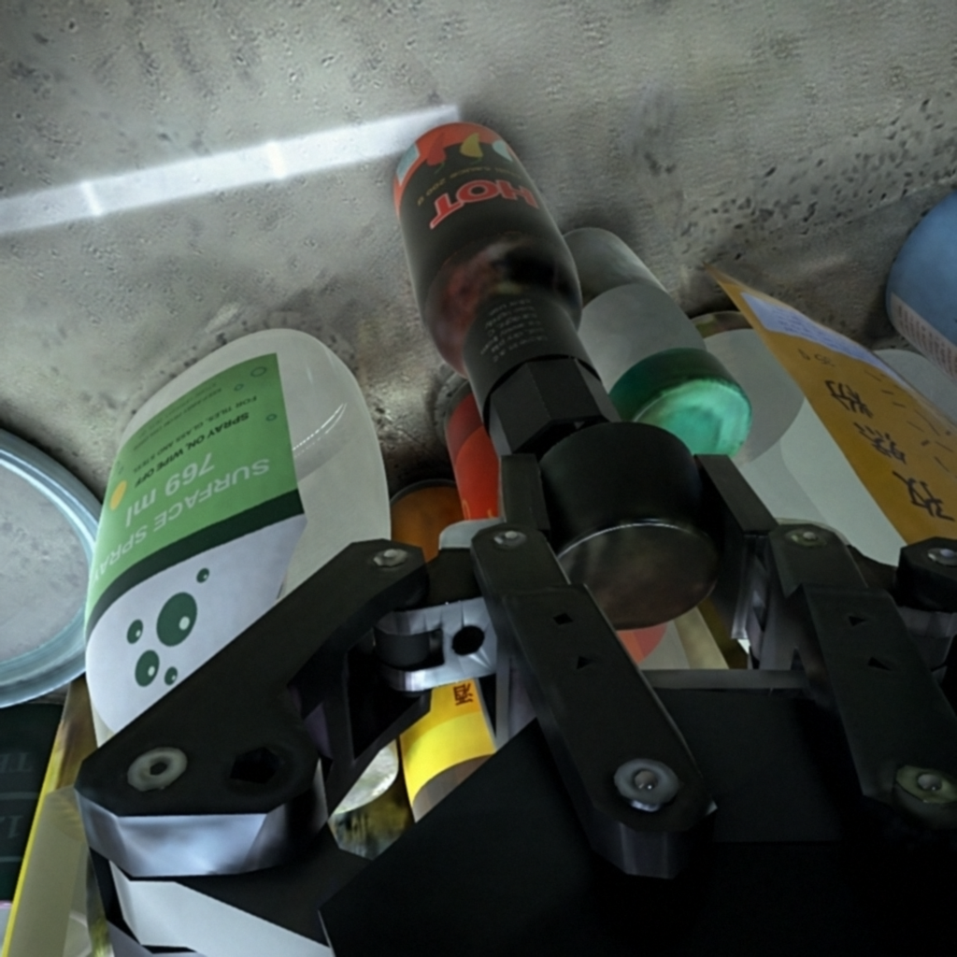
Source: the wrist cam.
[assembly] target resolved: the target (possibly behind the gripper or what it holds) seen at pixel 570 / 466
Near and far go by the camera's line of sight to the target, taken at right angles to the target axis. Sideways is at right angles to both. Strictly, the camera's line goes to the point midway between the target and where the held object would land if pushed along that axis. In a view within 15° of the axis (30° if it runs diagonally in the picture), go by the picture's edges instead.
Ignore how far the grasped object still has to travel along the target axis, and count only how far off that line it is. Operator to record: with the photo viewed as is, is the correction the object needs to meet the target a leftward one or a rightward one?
Leftward

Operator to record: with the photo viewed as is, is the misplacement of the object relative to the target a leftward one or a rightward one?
Rightward

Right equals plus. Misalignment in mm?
6.6 mm

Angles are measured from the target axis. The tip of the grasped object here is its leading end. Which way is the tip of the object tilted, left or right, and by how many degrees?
Right, 10 degrees

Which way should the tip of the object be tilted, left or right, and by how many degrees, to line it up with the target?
Left, 10 degrees

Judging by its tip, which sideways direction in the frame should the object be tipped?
Left

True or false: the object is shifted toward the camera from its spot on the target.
True

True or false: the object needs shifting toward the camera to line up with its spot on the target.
False
